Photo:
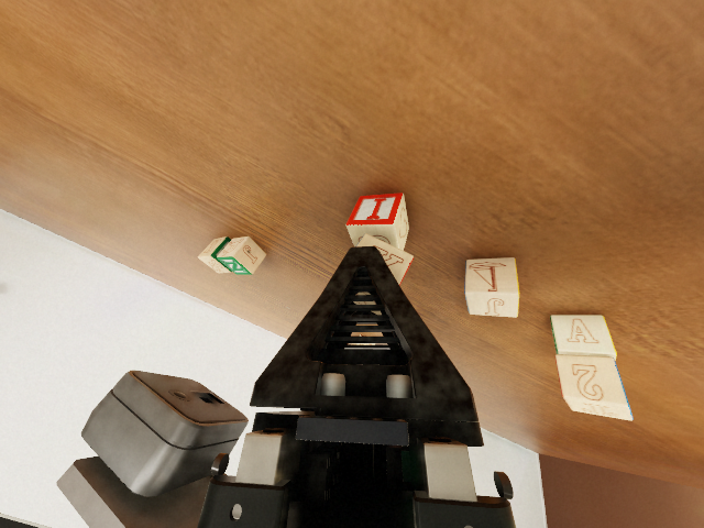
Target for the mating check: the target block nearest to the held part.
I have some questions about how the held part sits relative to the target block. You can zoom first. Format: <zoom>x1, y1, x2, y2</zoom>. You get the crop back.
<zoom>320, 160, 470, 310</zoom>
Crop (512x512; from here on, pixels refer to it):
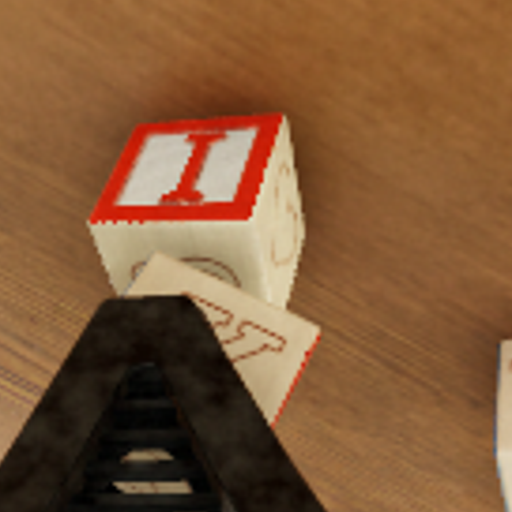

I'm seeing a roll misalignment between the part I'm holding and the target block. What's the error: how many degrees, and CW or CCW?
22° CW

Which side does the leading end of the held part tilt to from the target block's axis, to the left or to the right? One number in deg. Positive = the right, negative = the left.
11

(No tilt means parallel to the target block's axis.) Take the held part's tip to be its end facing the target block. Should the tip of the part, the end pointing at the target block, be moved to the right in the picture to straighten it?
No

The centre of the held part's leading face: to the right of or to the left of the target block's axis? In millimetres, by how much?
right, 9.5 mm

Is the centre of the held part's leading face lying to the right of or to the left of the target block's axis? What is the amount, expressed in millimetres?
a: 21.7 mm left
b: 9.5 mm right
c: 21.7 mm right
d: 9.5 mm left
b

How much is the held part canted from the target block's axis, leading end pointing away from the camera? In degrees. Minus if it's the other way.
-8

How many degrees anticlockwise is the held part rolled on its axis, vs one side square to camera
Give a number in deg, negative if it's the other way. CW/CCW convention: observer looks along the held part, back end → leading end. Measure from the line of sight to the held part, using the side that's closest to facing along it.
8

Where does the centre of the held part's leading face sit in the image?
(224, 331)

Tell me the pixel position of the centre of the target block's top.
(184, 284)

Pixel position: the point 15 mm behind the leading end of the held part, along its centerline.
(185, 397)

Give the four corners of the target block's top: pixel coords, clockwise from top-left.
(83, 223), (251, 219), (278, 342), (131, 335)

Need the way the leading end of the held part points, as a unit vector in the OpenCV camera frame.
[0.50, -0.76, 0.42]

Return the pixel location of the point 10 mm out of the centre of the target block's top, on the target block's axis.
(169, 325)

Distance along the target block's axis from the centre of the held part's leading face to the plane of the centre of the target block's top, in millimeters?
6.8 mm

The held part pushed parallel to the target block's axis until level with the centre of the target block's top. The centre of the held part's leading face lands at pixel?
(233, 303)
